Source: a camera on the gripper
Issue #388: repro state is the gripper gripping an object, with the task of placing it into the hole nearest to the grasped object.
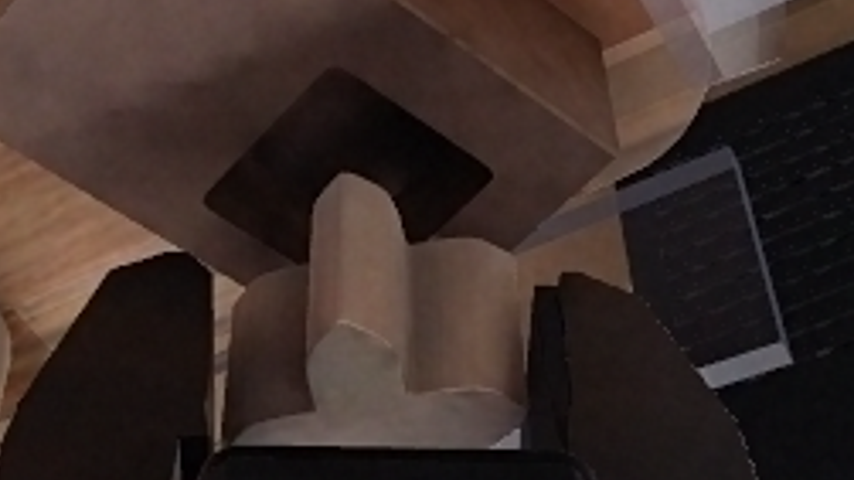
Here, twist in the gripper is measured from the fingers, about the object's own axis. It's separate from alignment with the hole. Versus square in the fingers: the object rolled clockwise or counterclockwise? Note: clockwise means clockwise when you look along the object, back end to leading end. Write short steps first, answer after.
Across its leading end, its midline runs from (282, 240) to (458, 325)
Square in the fingers, that would run from (267, 280) to (476, 286)
So it's rolled about 31° clockwise
=> clockwise
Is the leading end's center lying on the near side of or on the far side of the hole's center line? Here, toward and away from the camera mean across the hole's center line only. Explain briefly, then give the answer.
Leading end at (372, 283), hole at (347, 188)
Gap along the axis ≈ 10.6 mm
Pushed straight in, it lands at (372, 225)
Its miss has a component of 37.3 px to the far side
Scale that way ≈ 6.59 px/mm
Offset = 37.3 / 6.59 = 5.7 mm
=> far side
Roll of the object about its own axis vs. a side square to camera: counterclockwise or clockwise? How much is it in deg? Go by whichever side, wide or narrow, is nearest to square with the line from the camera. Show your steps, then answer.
Across its leading end, its midline runs from (282, 240) to (458, 325)
Square to the camera, that would run from (267, 283) to (477, 283)
So it's rolled about 33° clockwise
=> 33° clockwise
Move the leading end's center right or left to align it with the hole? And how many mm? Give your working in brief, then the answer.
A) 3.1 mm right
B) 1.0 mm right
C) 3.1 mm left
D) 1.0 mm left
Leading end at (372, 283), hole at (347, 188)
Gap along the axis ≈ 10.6 mm
Pushed straight in, it lands at (372, 225)
Its miss has a component of 25.8 px right
Scale that way ≈ 8.39 px/mm
Offset = 25.8 / 8.39 = 3.1 mm
=> C
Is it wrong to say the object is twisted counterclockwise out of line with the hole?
No
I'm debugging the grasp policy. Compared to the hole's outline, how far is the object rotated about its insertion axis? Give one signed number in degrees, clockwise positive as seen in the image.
-7°
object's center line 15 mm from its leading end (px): (372, 374)
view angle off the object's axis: 41°
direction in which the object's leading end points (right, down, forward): [-0.02, -0.63, 0.78]
